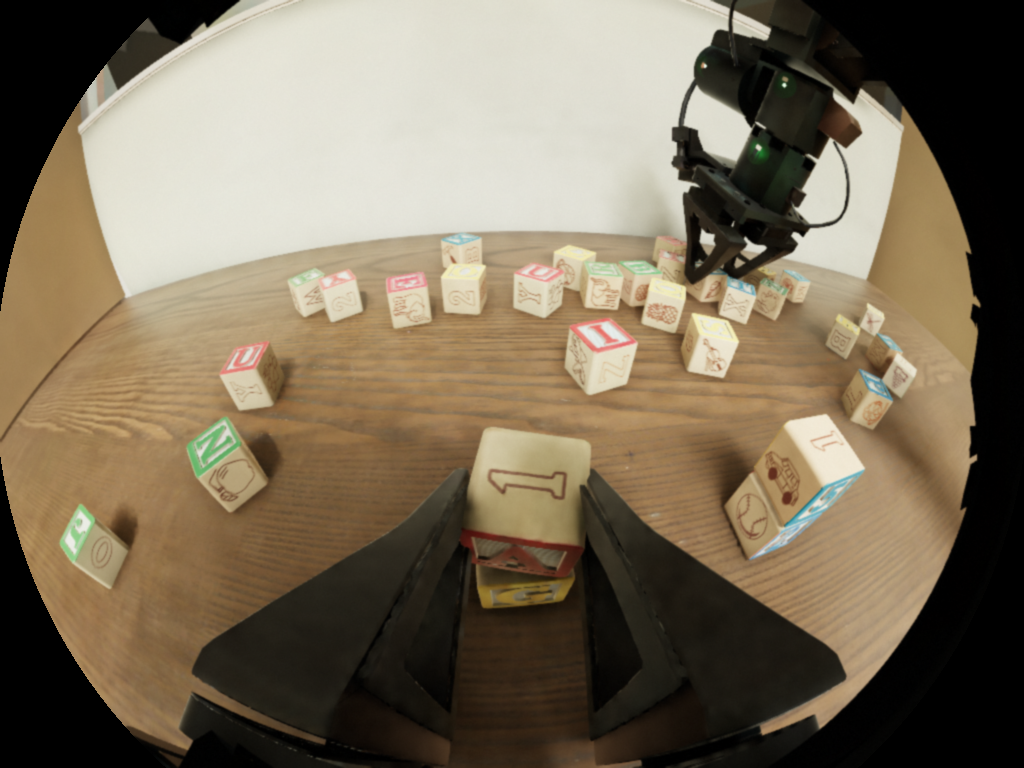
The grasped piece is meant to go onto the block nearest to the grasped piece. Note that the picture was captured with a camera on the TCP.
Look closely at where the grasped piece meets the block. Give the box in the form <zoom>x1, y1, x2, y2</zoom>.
<zoom>420, 400, 640, 620</zoom>
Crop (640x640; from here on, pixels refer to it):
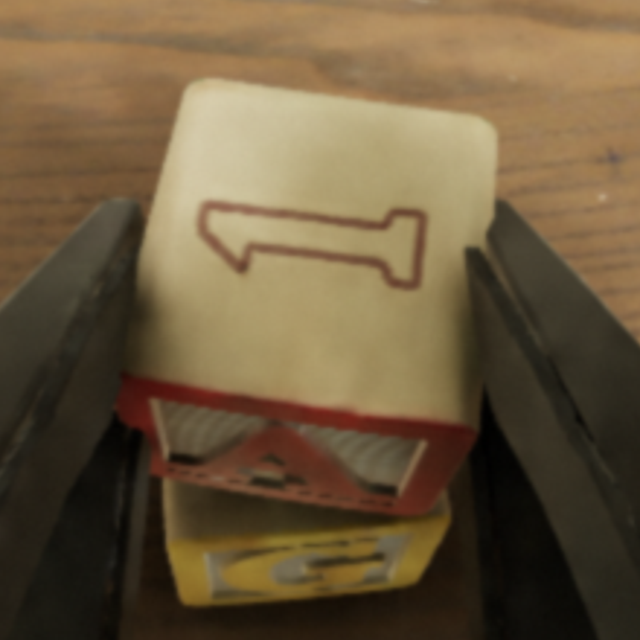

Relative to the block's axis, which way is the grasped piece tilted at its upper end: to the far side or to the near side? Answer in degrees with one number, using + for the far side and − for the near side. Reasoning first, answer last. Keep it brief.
If it were straight, the grasped piece would be seen about 26° from end-on
It's seen about 22° from end-on
Its upper end leans 26 - 22 = 4° to the near side, so its leading end points to the far side
Answer: -4

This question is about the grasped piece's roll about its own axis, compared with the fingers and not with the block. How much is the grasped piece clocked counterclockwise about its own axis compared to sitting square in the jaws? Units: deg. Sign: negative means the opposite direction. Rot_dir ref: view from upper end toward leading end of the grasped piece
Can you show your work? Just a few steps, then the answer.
Across its leading end, its midline runs from (172, 346) to (436, 386)
Square in the fingers, that would run from (169, 364) to (436, 368)
So it's rolled about 9° clockwise
Answer: -9

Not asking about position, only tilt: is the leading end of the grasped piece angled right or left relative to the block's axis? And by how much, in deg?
1 degree left

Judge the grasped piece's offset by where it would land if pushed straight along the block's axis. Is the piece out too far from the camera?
Yes

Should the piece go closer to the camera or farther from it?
Closer

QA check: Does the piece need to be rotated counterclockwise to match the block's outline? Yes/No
Yes

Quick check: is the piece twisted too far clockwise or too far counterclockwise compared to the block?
clockwise

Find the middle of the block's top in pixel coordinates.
(296, 405)

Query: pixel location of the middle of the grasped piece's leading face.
(303, 368)

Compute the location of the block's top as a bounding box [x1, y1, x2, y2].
[158, 277, 451, 545]

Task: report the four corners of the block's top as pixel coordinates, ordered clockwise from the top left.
(158, 295), (403, 277), (451, 518), (170, 545)

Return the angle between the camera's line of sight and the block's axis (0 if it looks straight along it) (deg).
24

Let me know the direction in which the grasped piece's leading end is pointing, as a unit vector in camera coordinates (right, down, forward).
[-0.02, 0.70, 0.71]

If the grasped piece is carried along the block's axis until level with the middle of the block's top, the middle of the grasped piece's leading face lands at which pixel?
(301, 384)

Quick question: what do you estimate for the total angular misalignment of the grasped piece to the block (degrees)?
5
